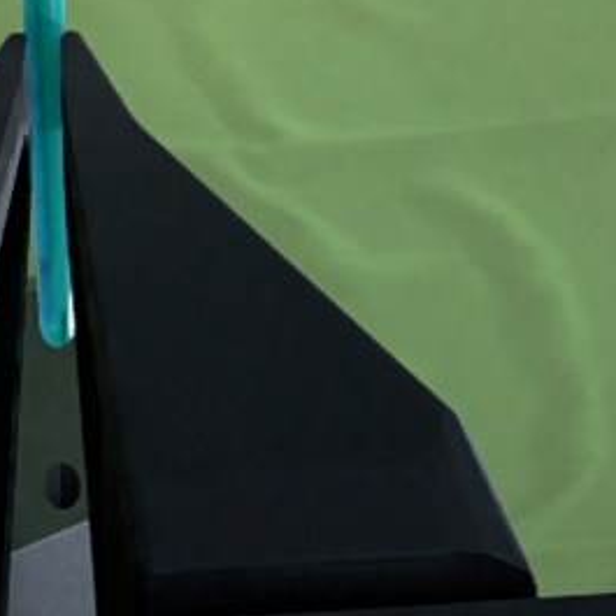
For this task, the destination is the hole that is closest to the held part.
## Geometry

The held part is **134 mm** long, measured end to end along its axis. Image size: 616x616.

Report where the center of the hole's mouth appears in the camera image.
(62, 485)
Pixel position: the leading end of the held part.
(56, 329)
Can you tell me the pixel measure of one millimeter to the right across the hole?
5.1
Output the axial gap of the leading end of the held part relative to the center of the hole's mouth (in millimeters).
33
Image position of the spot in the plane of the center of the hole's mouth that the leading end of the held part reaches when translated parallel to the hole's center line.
(60, 475)
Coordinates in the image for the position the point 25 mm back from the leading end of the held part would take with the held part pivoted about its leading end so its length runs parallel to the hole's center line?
(53, 211)
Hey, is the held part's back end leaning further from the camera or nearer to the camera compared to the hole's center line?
Nearer
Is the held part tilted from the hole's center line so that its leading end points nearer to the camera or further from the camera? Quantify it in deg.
13° further
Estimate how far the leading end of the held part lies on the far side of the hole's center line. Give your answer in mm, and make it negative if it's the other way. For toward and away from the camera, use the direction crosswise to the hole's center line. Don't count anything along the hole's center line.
+2
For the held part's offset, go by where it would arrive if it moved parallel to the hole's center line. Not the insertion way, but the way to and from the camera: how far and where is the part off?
2 mm too far from the camera
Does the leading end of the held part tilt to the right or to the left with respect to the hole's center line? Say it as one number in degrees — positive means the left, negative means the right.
-1
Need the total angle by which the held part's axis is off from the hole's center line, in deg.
13
